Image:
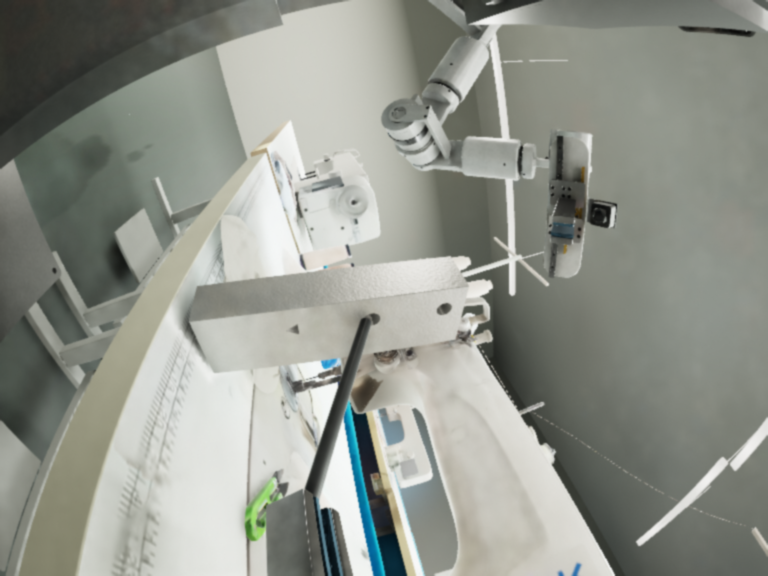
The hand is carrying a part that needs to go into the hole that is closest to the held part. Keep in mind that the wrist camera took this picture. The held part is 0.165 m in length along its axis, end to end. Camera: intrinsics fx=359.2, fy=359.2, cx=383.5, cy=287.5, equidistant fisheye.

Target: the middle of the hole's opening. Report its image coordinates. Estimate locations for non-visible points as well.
[371, 319]

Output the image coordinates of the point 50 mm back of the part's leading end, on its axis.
[346, 384]

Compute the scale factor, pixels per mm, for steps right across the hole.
1.6

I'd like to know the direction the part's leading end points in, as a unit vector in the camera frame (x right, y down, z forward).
[0.16, -0.56, 0.81]

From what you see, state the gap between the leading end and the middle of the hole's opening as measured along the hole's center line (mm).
2.3 mm

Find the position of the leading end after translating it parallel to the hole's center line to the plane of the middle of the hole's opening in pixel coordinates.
[365, 319]

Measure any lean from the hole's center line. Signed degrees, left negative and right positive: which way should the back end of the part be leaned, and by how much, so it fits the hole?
+21.2°

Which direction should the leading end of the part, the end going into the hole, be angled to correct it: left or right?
left

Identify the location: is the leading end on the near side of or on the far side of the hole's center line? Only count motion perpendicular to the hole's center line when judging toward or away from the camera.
Near side

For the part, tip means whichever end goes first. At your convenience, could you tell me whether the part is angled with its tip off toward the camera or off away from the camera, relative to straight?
Away

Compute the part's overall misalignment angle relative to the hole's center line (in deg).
23.6 degrees
